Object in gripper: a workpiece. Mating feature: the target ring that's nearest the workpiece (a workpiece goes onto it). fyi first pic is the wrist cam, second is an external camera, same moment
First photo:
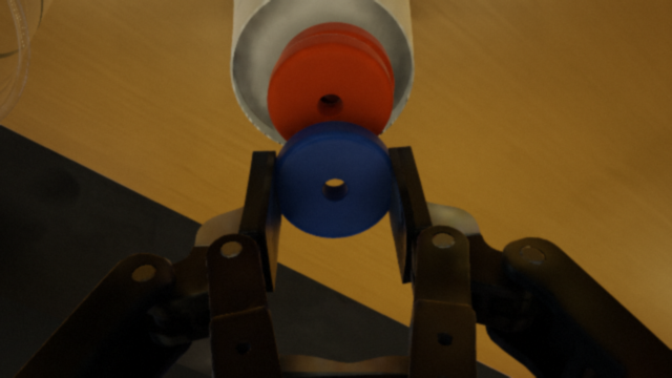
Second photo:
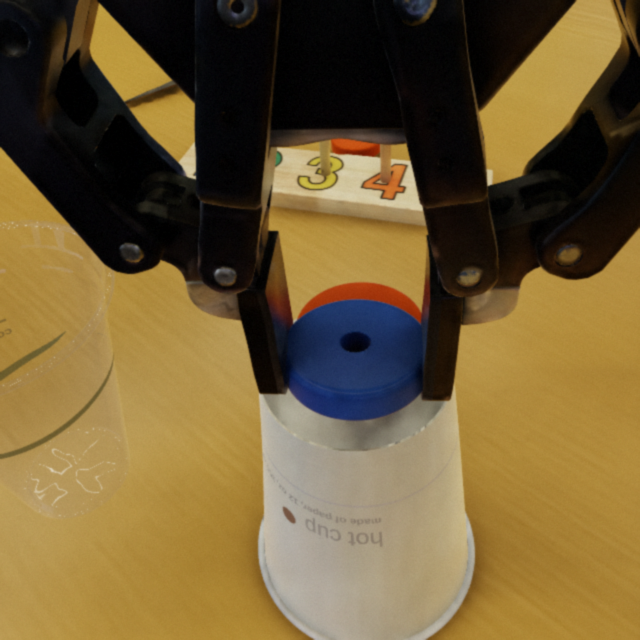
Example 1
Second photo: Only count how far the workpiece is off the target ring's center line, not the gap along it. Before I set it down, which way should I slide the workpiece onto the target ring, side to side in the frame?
Right
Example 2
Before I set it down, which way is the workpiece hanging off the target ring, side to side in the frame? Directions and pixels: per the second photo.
Left
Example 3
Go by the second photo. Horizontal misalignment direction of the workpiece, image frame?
left
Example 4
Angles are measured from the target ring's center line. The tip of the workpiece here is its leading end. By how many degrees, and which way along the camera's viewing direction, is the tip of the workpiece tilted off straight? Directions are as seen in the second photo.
5.9° toward the camera
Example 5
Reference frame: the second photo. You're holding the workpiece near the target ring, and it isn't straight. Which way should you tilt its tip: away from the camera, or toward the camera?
away
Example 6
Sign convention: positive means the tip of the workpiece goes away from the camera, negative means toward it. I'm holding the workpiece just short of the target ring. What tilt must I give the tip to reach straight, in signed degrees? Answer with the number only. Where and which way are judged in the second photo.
5.9
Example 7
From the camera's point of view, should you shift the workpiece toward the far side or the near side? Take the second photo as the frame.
The far side
